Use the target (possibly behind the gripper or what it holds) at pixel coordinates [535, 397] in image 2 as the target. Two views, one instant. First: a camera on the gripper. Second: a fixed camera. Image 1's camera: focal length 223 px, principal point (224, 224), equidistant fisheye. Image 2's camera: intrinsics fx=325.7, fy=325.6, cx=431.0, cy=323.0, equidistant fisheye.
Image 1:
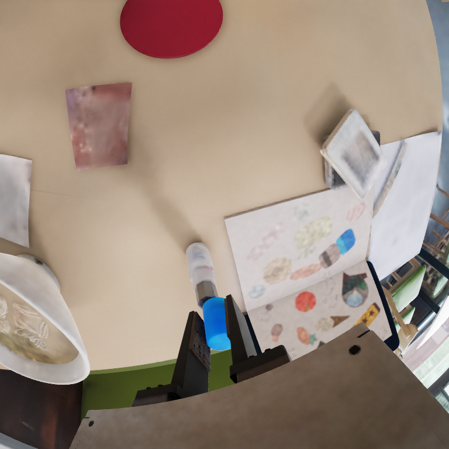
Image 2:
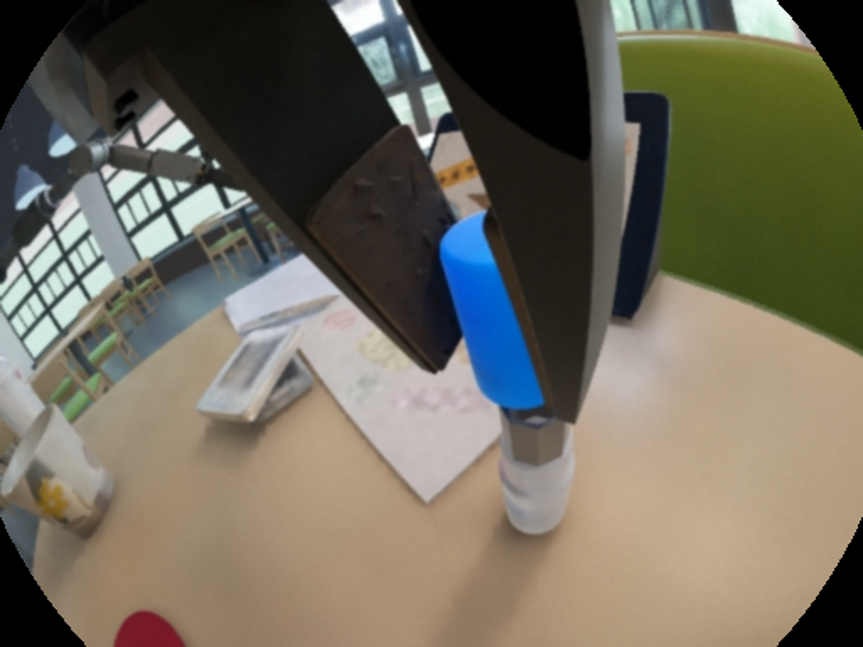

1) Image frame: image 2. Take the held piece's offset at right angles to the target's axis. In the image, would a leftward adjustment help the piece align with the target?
No
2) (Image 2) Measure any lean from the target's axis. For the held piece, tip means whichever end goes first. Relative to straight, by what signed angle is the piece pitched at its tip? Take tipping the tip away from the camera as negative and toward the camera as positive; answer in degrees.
-4°
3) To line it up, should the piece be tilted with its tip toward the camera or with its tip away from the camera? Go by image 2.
Tilt it 4° with its tip toward the camera.
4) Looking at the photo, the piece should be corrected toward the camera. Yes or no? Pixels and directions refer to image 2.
Yes
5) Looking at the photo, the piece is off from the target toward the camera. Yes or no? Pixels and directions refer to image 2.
No
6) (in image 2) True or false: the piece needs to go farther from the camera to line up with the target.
False
